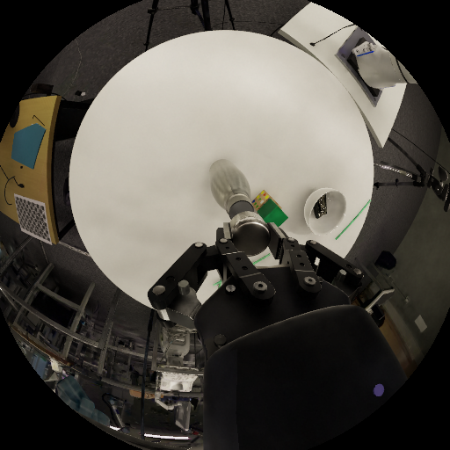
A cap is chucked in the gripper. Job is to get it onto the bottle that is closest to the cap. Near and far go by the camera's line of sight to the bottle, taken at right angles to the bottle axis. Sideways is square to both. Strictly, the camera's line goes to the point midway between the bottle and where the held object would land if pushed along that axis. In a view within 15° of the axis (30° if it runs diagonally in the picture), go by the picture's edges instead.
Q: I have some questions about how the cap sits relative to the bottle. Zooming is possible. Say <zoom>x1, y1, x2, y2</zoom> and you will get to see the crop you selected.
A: <zoom>190, 170, 290, 270</zoom>
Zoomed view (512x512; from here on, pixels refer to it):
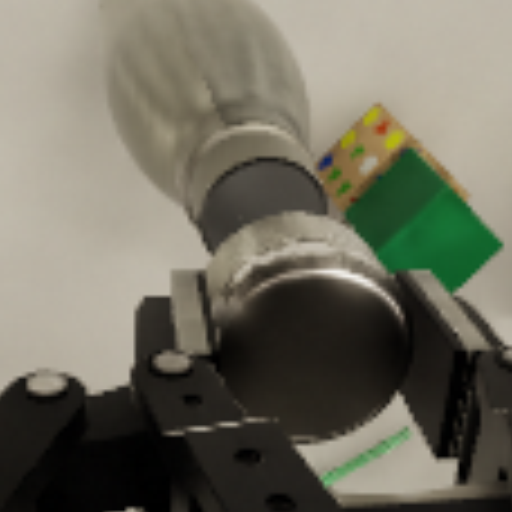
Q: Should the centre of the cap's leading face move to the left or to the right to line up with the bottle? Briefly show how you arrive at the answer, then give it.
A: Leading end at [289, 301], bottle at [264, 218]
Gap along the axis ≈ 36.6 mm
Pushed straight on, it lands at [255, 223]
Its miss has a component of 10.5 px to the left
Scale that way ≈ 4.11 px/mm
Offset = 10.5 / 4.11 = 2.6 mm
=> Right
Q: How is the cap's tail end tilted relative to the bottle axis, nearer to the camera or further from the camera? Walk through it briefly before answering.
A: Leading end at [289, 301]
20 mm back along its center line: [308, 344]
If it were straight, that would be at [314, 357]
The difference has a component of 13.2 px nearer to the camera
At about 4.23 px/mm, that's 13.2 / 4.23 = 3.1 mm
Its tail end leans asin(3.1 / 20) = 9° that way, so its leading end points further from the camera
=> Nearer
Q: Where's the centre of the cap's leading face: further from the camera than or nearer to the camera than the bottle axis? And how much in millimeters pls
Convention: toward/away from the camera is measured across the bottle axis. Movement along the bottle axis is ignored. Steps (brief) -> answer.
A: Leading end at [289, 301], bottle at [264, 218]
Gap along the axis ≈ 36.6 mm
Pushed straight on, it lands at [255, 223]
Its miss has a component of 1.1 px further from the camera
Scale that way ≈ 3.62 px/mm
Offset = 1.1 / 3.62 = 0.3 mm
=> Further, 0.3 mm
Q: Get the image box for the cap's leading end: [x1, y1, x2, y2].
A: [195, 211, 381, 384]
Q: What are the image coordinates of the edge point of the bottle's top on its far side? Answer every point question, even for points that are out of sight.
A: [287, 269]
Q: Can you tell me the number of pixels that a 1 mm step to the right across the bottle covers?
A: 4.1
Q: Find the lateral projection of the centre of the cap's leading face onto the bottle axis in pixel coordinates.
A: [300, 295]
